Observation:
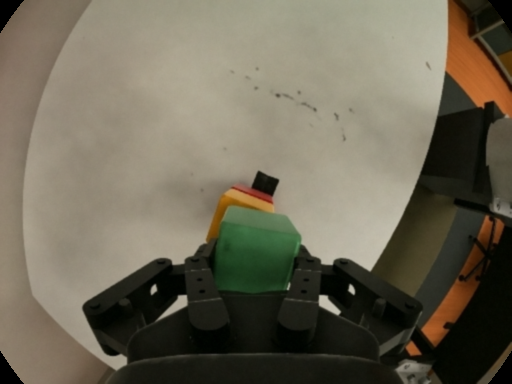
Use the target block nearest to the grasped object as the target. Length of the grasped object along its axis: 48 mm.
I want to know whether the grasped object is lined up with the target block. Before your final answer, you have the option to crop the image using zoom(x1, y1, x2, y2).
zoom(160, 140, 330, 310)
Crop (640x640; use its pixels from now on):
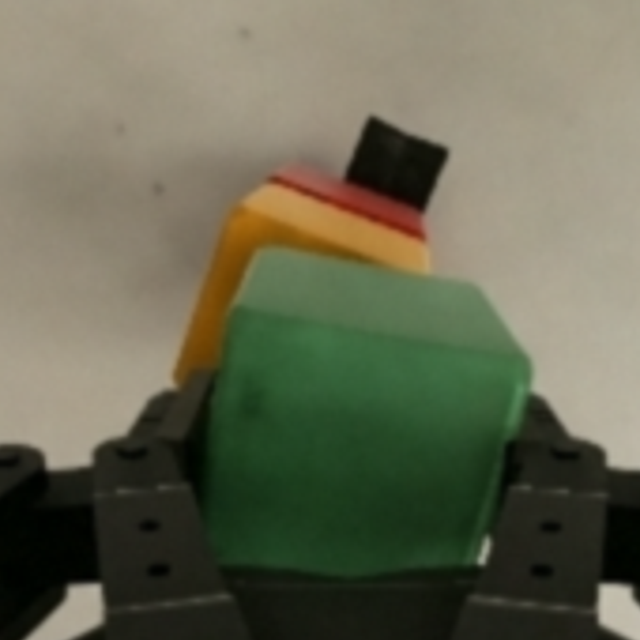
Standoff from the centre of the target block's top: 7 mm
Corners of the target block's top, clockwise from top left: (231,205), (434,284), (355,465), (167,391)
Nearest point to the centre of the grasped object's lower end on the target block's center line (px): (290,352)

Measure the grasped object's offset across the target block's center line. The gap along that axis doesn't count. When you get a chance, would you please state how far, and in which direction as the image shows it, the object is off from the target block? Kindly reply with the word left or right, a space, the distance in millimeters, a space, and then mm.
right 13 mm

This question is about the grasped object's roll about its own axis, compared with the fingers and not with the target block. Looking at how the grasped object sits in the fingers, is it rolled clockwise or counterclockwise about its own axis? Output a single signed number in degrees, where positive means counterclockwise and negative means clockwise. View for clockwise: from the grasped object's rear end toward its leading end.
-11
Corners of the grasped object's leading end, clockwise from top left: (259,241), (483,283), (432,481), (225,447)
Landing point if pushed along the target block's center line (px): (352,358)

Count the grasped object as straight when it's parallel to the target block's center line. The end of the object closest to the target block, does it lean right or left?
It leans left.

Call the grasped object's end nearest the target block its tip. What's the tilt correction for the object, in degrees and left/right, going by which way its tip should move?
5° right

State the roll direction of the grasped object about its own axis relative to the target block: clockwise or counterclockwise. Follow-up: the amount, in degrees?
10 degrees counterclockwise
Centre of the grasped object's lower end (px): (350,369)
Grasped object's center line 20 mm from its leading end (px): (352,408)
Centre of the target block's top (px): (295,341)
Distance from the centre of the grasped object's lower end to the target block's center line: 13 mm
